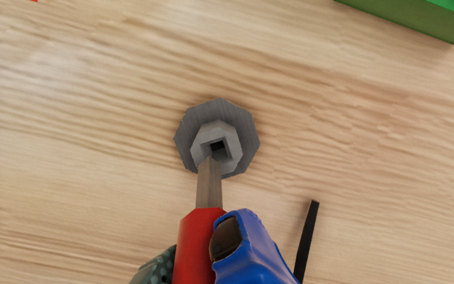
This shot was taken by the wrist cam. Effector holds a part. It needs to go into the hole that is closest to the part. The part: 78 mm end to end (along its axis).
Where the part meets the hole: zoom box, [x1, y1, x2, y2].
[160, 110, 270, 220]
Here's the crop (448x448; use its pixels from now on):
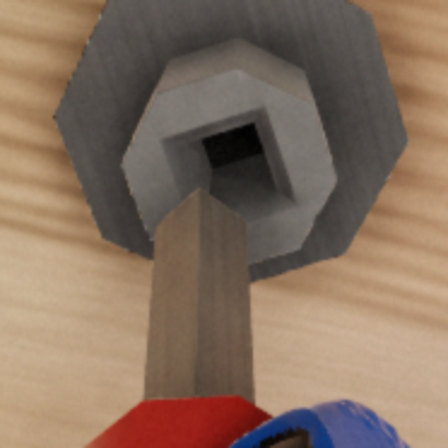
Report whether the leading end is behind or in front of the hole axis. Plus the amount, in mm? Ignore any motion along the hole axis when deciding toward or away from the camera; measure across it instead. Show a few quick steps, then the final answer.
Leading end at (201, 215), hole at (229, 173)
Gap along the axis ≈ 5.0 mm
Pushed straight in, it lands at (203, 200)
Its miss has a component of 30.1 px away from the viewer
Scale that way ≈ 7.92 px/mm
Offset = 30.1 / 7.92 = 3.8 mm
Final answer: 3.8 mm behind
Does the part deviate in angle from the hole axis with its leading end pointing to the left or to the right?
left
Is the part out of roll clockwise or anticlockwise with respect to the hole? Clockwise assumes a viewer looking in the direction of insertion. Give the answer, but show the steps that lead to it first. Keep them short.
Across its leading end, its midline runs from (178, 199) to (224, 231)
Matched to the hole, that would run from (191, 192) to (211, 237)
So it's rolled about 29° anticlockwise
Final answer: anticlockwise
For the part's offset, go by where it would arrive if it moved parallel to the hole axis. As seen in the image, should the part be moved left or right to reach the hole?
Right
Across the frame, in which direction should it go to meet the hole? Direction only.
right
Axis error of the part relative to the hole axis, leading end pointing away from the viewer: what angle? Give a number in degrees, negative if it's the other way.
-18
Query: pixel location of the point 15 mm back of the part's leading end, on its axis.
(200, 307)
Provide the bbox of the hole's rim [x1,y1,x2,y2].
[165, 111, 292, 233]
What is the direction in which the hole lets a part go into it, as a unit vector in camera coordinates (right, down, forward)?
[-0.02, -0.26, 0.96]
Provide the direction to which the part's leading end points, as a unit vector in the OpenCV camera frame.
[-0.05, -0.56, 0.83]
